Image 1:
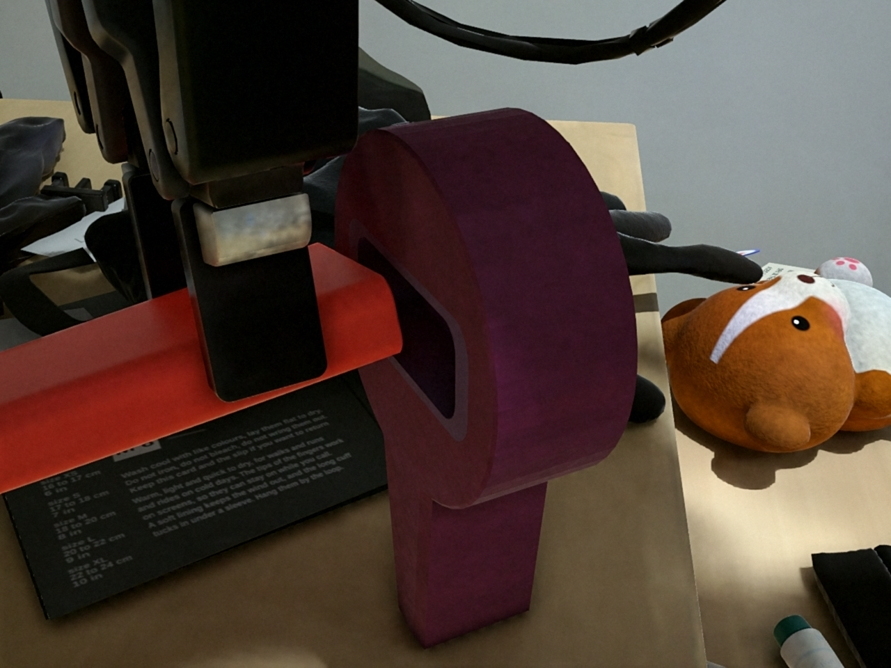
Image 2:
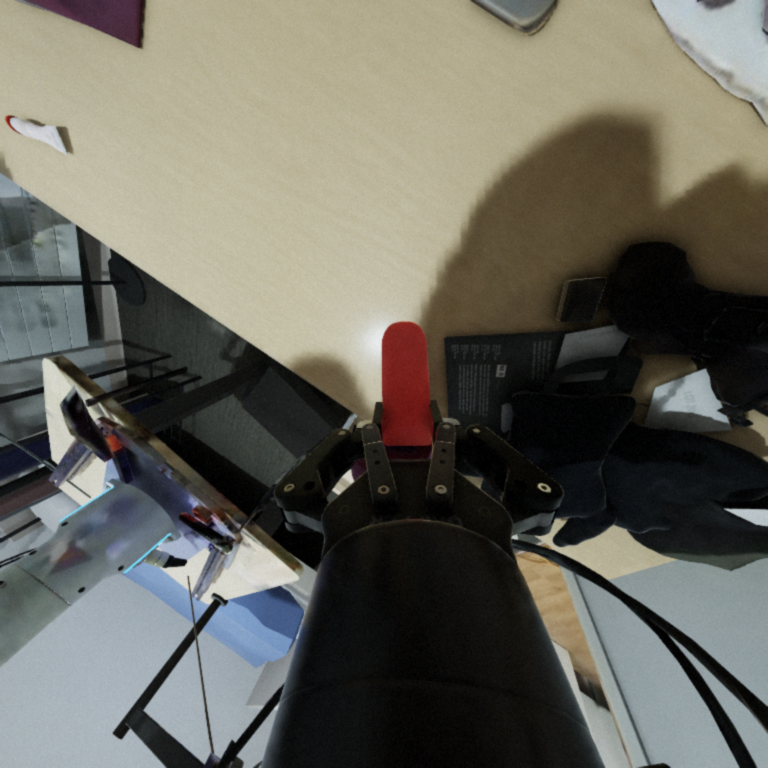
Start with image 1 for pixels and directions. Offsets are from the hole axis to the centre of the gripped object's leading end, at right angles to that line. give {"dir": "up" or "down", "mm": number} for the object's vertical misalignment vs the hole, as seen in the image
{"dir": "up", "mm": 8}
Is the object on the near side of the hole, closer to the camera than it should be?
No
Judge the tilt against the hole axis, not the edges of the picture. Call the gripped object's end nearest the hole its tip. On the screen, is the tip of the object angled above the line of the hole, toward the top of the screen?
Yes
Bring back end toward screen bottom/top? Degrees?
Toward screen top, 5.7°
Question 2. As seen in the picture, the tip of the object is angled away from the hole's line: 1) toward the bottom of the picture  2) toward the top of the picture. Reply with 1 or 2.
2
